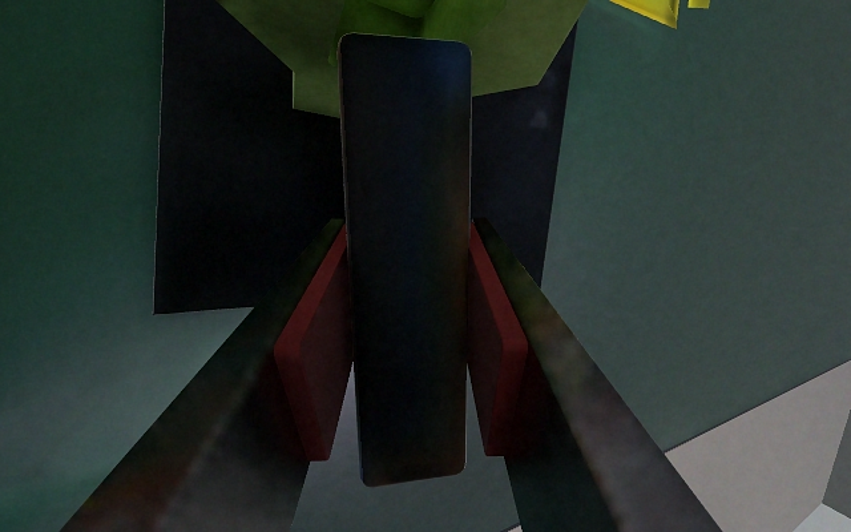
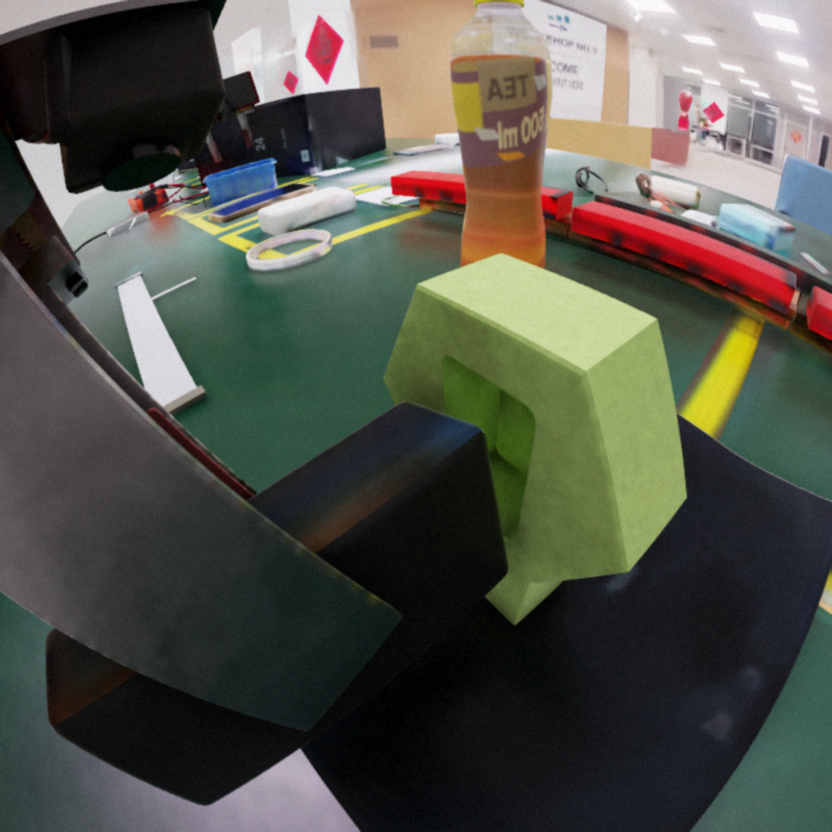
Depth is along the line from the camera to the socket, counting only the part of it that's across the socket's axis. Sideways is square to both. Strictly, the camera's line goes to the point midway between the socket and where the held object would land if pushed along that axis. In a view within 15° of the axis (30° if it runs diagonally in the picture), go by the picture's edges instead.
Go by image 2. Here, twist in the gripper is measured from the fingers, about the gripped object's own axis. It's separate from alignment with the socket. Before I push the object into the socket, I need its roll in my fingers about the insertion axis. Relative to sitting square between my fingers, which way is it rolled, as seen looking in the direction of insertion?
Clockwise
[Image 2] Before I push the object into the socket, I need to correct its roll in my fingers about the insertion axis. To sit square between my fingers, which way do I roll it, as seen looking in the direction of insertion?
Counterclockwise
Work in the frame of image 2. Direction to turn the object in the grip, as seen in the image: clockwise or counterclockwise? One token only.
counterclockwise
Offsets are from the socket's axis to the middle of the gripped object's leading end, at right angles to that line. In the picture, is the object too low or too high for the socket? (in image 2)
It's too low in the picture.
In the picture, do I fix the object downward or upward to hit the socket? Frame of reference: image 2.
Fix it upward in the picture.
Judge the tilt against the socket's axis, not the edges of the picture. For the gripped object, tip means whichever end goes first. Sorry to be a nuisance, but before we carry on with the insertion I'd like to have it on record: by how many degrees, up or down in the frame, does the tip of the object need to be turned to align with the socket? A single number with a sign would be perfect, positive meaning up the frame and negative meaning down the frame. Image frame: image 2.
-4°
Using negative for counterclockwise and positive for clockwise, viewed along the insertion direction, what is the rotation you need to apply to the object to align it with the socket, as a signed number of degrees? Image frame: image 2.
+15°
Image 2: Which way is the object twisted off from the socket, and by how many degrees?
Counterclockwise, 15°
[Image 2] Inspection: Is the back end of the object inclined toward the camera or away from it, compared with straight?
The back end is inclined 3° toward the camera.
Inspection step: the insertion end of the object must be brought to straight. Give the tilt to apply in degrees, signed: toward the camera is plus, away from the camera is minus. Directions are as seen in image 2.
3°
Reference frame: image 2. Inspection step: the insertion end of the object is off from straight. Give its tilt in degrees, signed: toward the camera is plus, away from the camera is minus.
-3°
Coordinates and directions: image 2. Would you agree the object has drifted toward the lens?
No
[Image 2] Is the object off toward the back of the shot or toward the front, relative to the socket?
Toward the back
